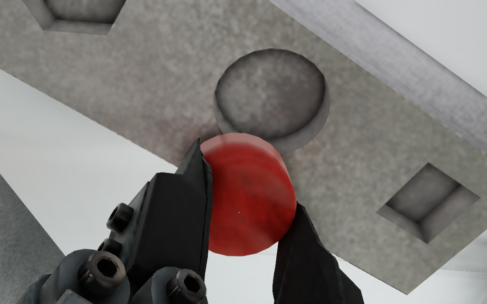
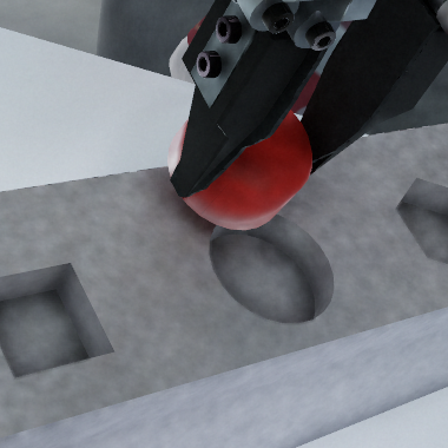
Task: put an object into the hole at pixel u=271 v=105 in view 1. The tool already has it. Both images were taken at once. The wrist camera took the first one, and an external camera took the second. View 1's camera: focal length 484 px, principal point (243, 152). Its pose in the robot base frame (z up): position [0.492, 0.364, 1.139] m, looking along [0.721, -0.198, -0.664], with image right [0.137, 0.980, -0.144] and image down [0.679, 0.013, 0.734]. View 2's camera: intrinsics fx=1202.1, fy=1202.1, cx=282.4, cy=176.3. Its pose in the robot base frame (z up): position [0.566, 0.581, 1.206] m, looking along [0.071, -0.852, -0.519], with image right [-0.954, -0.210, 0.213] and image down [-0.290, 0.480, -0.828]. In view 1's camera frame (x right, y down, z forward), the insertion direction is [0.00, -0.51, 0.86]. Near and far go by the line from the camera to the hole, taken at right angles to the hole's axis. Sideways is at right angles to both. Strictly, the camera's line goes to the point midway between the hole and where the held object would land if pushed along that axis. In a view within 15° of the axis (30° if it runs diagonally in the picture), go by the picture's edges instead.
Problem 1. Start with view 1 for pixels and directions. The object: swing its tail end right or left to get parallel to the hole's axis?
left
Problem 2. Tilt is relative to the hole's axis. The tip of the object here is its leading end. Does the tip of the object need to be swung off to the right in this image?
Yes.
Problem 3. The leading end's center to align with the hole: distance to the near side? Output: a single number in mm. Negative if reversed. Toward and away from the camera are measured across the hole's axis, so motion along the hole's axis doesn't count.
21.3
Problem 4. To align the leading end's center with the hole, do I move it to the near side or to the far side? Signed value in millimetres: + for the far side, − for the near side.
-21.3
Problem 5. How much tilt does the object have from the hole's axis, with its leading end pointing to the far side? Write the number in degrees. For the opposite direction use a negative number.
6
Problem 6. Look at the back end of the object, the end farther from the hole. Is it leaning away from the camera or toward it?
Toward it
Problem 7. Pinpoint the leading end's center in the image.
(235, 181)
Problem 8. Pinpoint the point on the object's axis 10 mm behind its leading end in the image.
(237, 198)
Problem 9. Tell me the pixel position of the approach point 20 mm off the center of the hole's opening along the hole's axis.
(275, 139)
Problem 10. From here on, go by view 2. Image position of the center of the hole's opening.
(272, 264)
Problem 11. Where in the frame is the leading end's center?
(226, 174)
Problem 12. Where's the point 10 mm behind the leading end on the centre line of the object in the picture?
(244, 152)
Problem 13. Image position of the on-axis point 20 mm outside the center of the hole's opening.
(309, 215)
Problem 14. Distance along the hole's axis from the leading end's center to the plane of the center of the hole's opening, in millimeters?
6.3 mm
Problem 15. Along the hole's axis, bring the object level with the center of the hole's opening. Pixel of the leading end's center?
(215, 189)
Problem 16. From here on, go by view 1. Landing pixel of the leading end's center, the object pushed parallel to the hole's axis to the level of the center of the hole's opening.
(235, 170)
